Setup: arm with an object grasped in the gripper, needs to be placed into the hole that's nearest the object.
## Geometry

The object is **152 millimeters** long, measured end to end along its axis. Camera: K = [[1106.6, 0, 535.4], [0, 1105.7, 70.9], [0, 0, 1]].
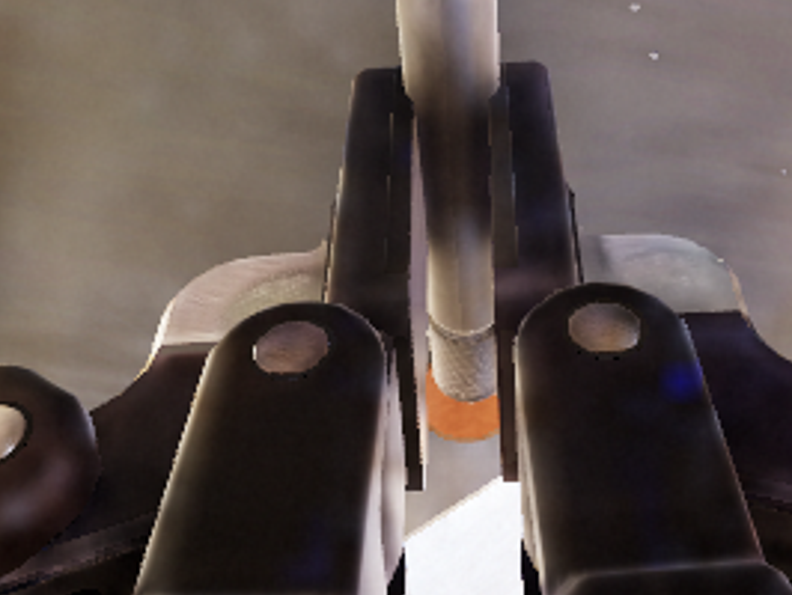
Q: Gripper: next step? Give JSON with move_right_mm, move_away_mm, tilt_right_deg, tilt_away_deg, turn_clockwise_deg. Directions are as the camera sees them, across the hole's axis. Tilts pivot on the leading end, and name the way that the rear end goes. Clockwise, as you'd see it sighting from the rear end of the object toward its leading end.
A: {"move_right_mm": -0.4, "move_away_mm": 0.3, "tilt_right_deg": -1, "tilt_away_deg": 0, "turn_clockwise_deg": 0}
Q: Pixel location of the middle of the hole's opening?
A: (468, 394)
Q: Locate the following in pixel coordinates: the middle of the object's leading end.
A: (469, 375)
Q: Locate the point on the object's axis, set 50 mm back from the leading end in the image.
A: (452, 88)
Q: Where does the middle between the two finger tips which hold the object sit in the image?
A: (456, 142)
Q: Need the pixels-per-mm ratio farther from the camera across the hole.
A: 6.7
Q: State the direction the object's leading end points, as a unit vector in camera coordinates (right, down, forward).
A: [-0.01, 0.74, 0.67]
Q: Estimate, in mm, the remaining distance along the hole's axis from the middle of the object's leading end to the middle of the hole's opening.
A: 5 mm
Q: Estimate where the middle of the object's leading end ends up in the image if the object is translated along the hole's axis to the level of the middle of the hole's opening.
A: (471, 395)
